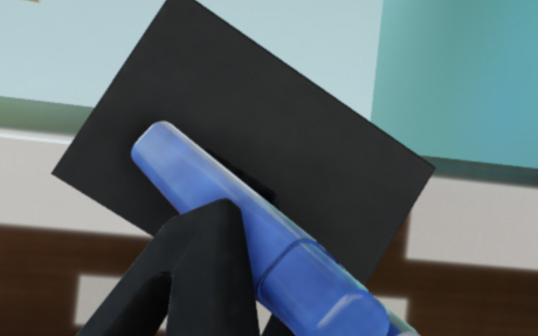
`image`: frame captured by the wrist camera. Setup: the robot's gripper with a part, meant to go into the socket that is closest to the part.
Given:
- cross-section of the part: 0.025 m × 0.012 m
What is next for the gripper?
Swing the part's back end 13.6 deg left and 17.1 deg toward the top of the picture, pivoting on its leading end. Roll it 9.3 deg counterclockwise, as seen from its back end. Move the part 12.4 mm right and 7.1 mm toward the bottom of the picture. Then slide it straight in.

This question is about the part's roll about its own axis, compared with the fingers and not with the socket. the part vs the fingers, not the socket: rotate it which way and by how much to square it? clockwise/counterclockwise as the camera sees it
counterclockwise, 1.5°

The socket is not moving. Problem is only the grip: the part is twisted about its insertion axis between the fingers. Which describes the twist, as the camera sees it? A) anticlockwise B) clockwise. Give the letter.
B
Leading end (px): x=179, y=167
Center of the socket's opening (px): x=224, y=195
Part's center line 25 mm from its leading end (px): x=220, y=206
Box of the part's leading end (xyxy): [123, 113, 231, 217]
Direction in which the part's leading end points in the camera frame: [-0.41, -0.31, 0.86]
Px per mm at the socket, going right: 3.9

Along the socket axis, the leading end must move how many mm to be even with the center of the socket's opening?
Hard to tell when looking along the axis: about 5 to 23 mm. A look from the side would help.
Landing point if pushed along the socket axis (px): x=175, y=167
